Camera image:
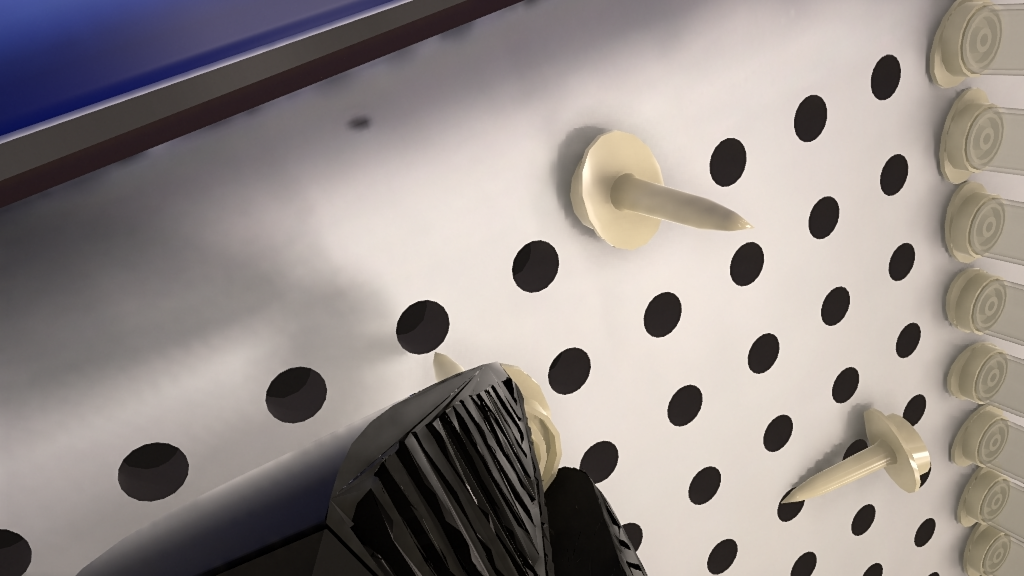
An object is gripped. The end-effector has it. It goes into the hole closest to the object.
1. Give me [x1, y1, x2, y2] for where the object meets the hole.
[330, 250, 490, 410]
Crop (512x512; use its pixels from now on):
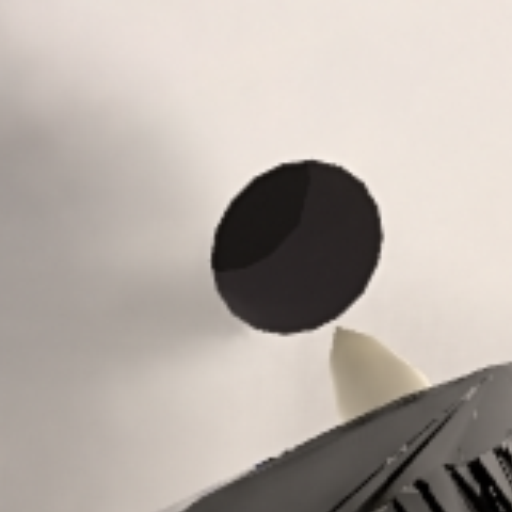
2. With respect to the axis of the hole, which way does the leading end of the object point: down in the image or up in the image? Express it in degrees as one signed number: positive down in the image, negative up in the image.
-1
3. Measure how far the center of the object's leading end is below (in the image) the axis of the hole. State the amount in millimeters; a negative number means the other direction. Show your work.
Leading end at (335, 325), hole at (298, 248)
Gap along the axis ≈ 3.8 mm
Pushed straight in, it lands at (309, 302)
Its miss has a component of 56.6 px down in the image
Scale that way ≈ 16.7 px/mm
Offset = 56.6 / 16.7 = 3.4 mm
Answer: 3.4
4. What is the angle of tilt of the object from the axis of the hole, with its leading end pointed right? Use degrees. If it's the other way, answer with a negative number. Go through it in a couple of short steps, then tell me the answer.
Leading end at (335, 325)
10 mm back along its center line: (381, 400)
If it were straight, that would be at (410, 391)
The difference has a component of 28.9 px left
At about 18.24 px/mm, that's 28.9 / 18.24 = 1.6 mm
Its rear end leans asin(1.6 / 10) = 9° that way, so its leading end points right
Answer: 9
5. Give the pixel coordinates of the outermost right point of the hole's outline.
(383, 232)
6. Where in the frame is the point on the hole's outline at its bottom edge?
(301, 333)
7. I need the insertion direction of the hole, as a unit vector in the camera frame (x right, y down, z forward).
[-0.47, -0.27, 0.84]
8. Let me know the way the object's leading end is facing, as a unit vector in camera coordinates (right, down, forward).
[-0.32, -0.31, 0.90]
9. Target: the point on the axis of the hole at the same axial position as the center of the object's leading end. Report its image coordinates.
(324, 269)
